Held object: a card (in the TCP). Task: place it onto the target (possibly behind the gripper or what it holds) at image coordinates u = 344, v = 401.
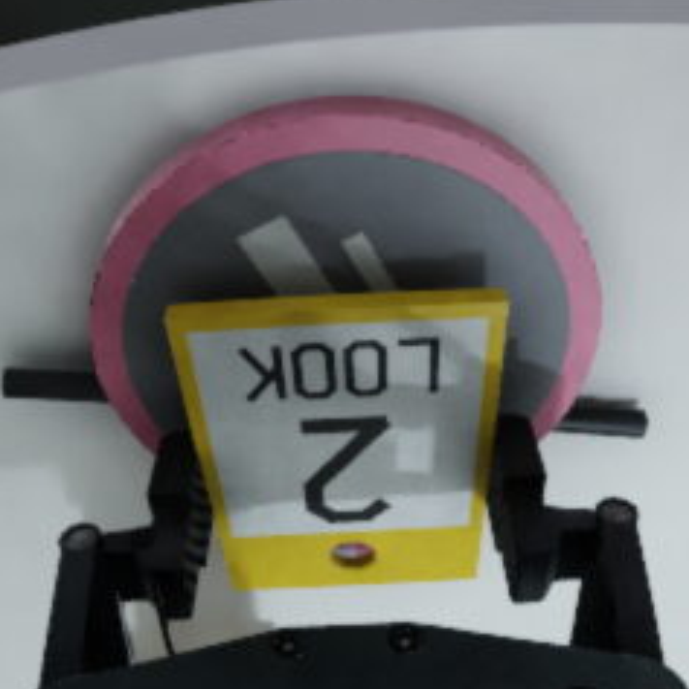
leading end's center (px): (346, 455)
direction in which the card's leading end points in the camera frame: [-0.04, -0.75, 0.66]

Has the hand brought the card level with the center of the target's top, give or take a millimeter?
no
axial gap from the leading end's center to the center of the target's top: 8 mm
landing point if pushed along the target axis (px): (344, 424)

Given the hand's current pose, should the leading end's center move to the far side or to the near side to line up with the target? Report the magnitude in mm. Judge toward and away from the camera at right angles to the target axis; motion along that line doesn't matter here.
6 mm to the near side

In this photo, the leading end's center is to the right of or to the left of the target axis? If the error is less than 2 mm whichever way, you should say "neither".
neither
